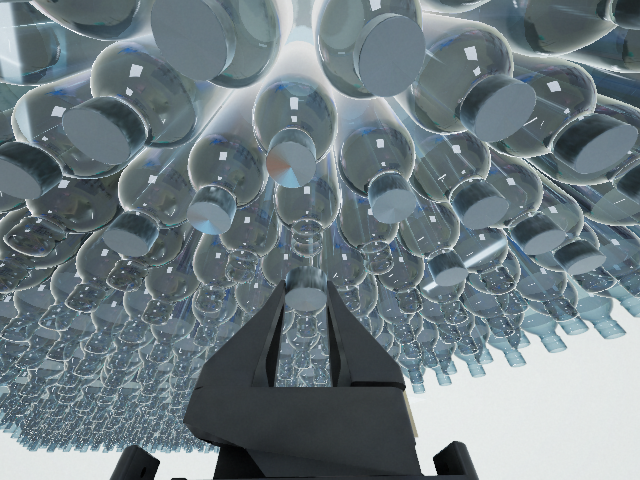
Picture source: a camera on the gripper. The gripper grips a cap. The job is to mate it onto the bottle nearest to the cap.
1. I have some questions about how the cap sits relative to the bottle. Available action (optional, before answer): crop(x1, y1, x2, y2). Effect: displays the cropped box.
crop(250, 230, 370, 350)
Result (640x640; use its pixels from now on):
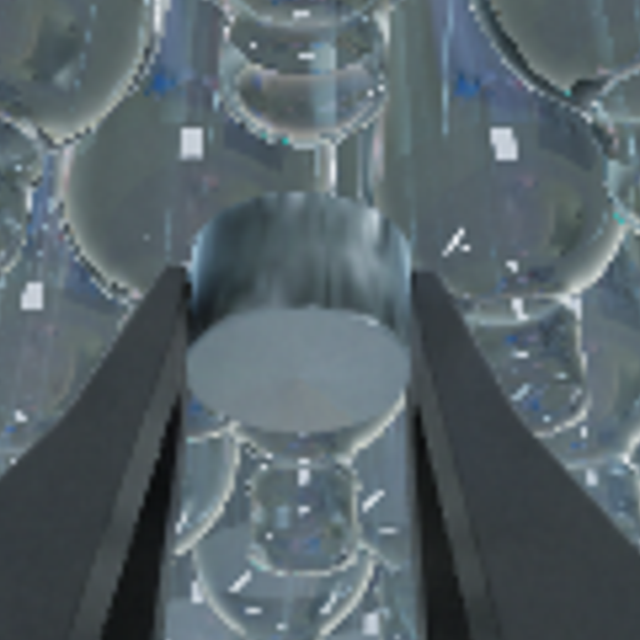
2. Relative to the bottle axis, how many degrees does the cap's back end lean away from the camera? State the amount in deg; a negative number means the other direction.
0
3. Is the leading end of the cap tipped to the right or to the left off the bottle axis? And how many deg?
1° right
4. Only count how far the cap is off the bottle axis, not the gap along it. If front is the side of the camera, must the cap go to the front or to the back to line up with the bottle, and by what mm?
To the front, 1.9 mm.
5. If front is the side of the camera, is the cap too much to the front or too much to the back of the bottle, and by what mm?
Too much to the back, 1.9 mm.
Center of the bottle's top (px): (304, 91)
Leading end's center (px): (301, 260)
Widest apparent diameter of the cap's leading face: 216 px
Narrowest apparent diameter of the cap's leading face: 129 px
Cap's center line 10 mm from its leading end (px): (299, 326)
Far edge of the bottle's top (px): (304, 147)
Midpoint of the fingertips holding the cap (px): (300, 301)
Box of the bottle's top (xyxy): [218, 30, 389, 147]
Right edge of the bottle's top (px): (390, 91)
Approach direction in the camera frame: [-0.04, -0.71, 0.70]
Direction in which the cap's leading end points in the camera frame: [-0.02, -0.71, 0.71]
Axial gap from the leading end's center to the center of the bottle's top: 28.0 mm
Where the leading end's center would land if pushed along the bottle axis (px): (302, 100)
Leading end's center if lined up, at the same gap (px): (304, 251)
